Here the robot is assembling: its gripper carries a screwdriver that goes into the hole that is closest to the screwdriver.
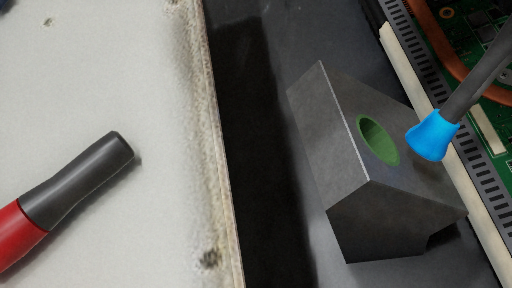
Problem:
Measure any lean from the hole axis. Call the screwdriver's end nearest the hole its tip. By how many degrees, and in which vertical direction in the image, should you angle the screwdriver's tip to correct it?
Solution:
15° up

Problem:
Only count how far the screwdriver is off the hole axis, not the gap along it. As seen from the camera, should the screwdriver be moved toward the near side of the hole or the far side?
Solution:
near

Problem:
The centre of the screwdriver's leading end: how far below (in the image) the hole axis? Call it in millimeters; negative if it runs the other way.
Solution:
10.9

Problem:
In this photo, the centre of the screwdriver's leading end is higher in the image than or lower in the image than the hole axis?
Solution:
Lower

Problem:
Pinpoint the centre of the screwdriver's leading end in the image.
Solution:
(421, 148)

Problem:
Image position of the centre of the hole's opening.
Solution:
(378, 139)

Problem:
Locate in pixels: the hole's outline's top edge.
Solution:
(361, 117)

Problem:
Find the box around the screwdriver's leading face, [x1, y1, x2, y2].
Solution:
[403, 135, 439, 163]

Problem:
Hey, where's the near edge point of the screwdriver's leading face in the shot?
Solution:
(415, 153)

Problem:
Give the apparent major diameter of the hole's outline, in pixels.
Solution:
54 px

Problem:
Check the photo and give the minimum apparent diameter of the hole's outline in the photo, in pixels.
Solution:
20 px

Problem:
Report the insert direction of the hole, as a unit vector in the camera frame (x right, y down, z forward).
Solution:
[-0.62, 0.56, 0.55]

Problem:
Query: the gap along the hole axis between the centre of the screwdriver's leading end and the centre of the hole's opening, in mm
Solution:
8.3 mm

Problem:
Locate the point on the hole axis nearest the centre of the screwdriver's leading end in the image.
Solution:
(397, 125)

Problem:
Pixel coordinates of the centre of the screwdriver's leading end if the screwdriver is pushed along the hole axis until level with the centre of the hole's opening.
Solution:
(401, 162)

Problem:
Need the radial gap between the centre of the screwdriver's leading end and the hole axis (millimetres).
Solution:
11.8 mm
